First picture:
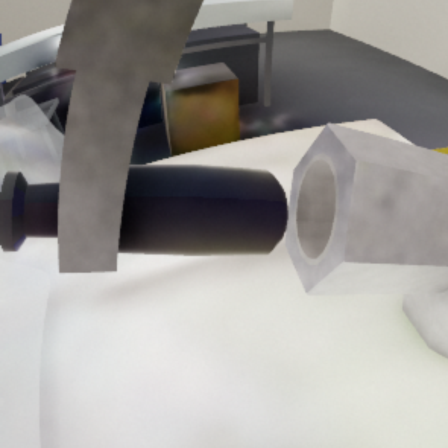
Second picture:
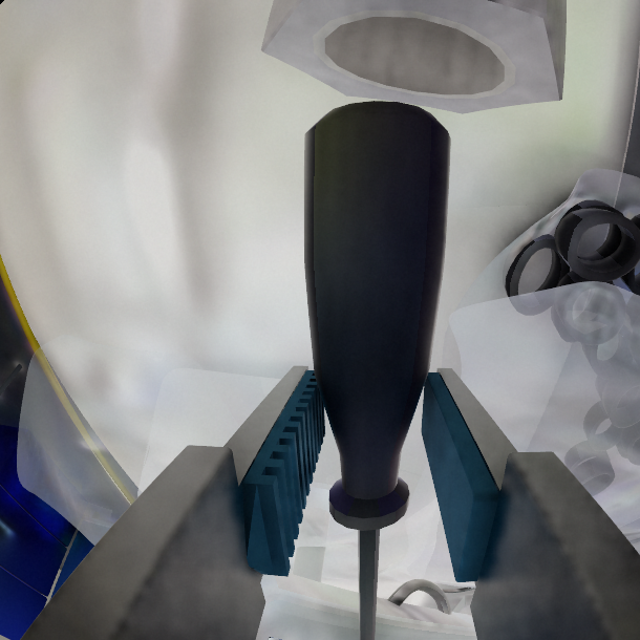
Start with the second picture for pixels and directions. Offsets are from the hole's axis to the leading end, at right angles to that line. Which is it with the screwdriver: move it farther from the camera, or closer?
Move it closer to the camera, 6.1 mm.
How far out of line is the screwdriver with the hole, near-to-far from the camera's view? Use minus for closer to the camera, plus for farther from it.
+6.1 mm
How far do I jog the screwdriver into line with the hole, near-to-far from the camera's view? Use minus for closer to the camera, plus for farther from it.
-6.1 mm
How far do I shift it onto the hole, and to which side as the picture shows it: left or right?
4.9 mm to the right
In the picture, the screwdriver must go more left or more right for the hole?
More right
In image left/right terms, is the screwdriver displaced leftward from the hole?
Yes
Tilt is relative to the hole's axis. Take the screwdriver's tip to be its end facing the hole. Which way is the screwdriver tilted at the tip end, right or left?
Left
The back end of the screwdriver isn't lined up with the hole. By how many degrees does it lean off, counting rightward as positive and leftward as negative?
+7°
